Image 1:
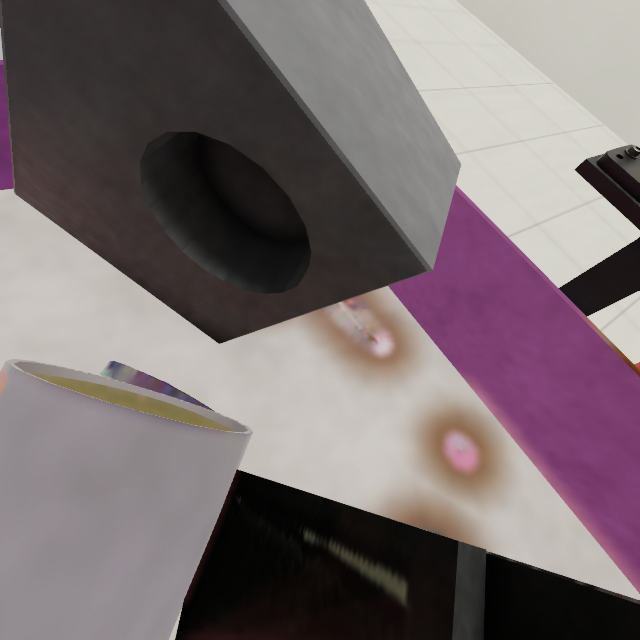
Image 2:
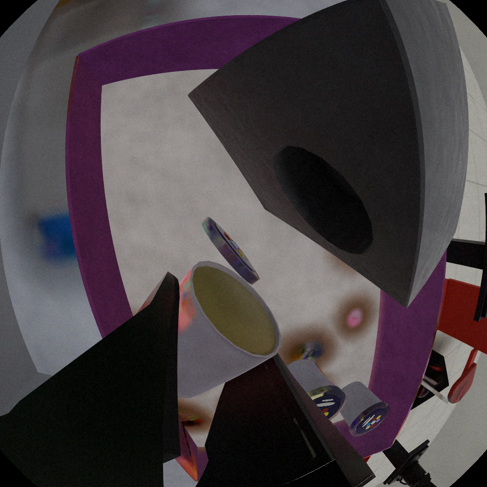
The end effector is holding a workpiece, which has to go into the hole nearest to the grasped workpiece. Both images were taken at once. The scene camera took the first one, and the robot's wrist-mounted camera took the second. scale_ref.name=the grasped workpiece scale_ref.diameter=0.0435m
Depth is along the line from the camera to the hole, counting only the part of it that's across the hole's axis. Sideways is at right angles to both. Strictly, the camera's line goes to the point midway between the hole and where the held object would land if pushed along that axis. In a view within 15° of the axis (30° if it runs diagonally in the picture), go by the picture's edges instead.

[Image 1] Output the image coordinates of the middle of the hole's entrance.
(225,229)

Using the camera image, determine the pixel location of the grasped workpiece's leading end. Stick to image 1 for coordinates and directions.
(146,397)

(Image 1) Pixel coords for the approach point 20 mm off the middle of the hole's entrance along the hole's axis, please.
(181,281)

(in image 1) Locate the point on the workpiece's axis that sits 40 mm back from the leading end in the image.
(37,636)

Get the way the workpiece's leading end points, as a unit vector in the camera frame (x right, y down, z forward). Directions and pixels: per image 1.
[0.30, -0.91, 0.27]

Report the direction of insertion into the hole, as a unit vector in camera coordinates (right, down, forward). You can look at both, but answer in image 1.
[0.37, -0.76, 0.53]

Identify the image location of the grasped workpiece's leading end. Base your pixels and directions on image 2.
(240,305)

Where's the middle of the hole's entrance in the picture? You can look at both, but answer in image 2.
(318,203)

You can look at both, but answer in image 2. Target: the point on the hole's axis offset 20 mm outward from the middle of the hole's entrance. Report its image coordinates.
(279,239)

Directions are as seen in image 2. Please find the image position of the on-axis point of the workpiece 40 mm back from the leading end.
(180,354)

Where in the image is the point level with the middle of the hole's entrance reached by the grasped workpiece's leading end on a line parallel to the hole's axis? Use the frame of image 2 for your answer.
(331,223)

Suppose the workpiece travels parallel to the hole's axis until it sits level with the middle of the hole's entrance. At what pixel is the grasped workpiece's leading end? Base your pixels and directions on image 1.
(256,247)

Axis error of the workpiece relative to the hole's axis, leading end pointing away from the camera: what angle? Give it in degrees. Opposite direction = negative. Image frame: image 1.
-12

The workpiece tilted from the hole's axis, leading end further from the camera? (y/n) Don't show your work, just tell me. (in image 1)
No

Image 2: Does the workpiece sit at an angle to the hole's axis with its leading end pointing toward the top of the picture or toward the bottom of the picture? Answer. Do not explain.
Up

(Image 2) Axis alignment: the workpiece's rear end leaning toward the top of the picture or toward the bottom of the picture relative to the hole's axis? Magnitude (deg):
Down, 2°
